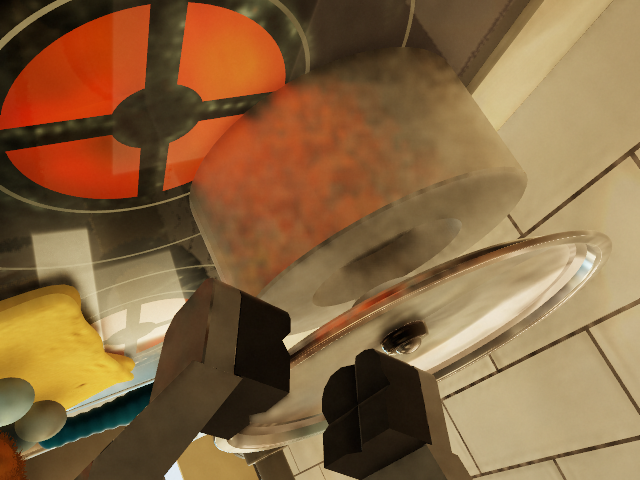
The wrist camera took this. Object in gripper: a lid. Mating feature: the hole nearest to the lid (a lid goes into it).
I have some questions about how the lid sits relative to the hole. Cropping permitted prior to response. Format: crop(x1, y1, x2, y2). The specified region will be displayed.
crop(200, 130, 550, 480)
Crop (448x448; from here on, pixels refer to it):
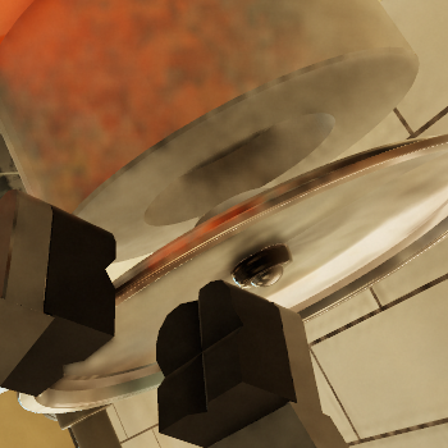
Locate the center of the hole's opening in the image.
(239, 173)
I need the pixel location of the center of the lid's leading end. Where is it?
(234, 212)
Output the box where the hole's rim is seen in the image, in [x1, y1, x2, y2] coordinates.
[143, 113, 334, 226]
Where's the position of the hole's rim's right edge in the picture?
(334, 122)
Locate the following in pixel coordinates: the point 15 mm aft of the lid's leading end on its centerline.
(272, 284)
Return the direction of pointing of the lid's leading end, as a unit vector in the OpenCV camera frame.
[-0.40, -0.80, 0.44]
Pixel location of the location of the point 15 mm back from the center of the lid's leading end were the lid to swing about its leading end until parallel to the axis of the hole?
(273, 285)
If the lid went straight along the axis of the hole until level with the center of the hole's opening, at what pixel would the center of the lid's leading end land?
(217, 182)
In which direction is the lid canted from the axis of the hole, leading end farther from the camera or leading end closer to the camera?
Farther
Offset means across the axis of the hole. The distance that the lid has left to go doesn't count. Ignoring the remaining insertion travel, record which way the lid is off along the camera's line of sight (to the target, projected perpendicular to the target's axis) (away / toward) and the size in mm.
Toward, 2 mm
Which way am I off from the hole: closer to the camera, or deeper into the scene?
Closer to the camera.
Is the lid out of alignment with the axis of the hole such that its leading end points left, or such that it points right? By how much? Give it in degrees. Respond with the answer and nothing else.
Right, 0.4°
